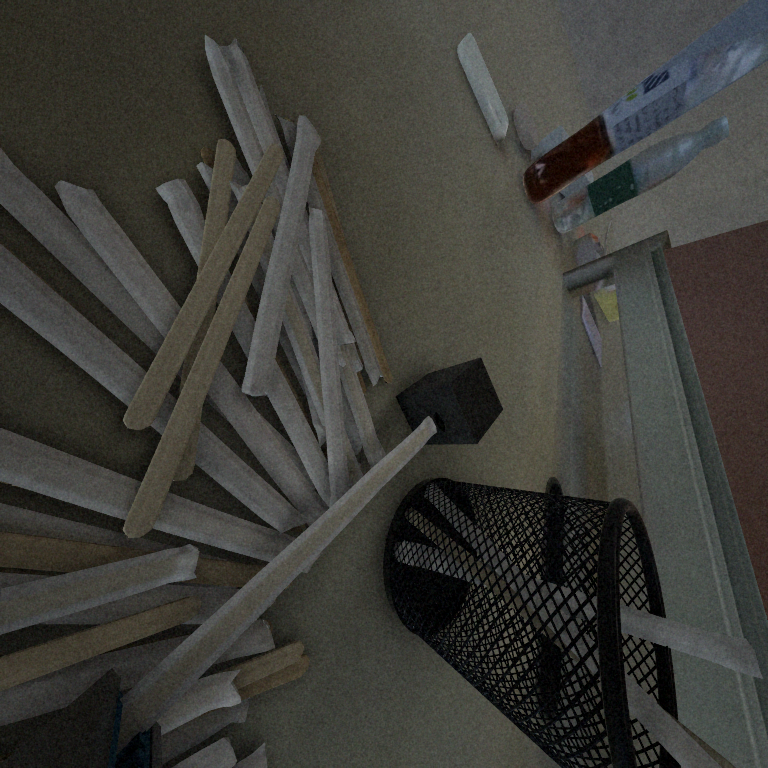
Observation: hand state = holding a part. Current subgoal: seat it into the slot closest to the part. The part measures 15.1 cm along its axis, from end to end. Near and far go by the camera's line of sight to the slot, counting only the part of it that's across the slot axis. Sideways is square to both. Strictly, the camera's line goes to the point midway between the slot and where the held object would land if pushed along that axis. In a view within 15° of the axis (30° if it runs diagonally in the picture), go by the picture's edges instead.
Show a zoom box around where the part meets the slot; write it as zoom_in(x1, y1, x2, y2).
zoom_in(370, 380, 470, 480)
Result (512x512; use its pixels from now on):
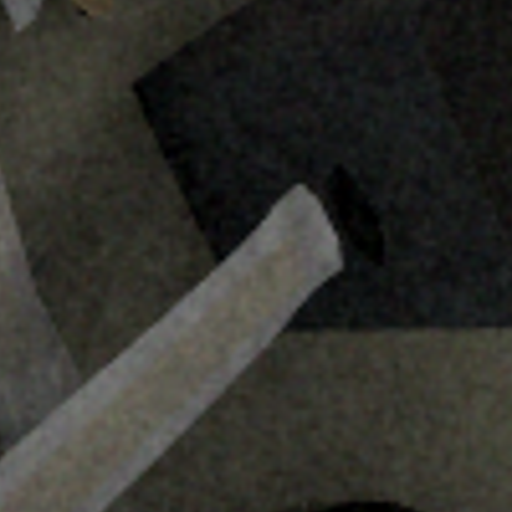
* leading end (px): [323, 222]
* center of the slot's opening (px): [356, 215]
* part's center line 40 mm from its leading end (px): [77, 460]
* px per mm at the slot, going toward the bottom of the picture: 9.3
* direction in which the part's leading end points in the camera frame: [0.66, -0.41, 0.63]
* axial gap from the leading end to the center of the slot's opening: 7 mm
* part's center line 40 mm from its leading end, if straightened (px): [75, 457]
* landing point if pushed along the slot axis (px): [359, 188]
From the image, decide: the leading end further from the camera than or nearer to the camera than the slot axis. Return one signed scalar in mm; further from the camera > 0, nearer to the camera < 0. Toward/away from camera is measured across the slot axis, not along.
-3
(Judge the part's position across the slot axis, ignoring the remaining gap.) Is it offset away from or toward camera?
Toward
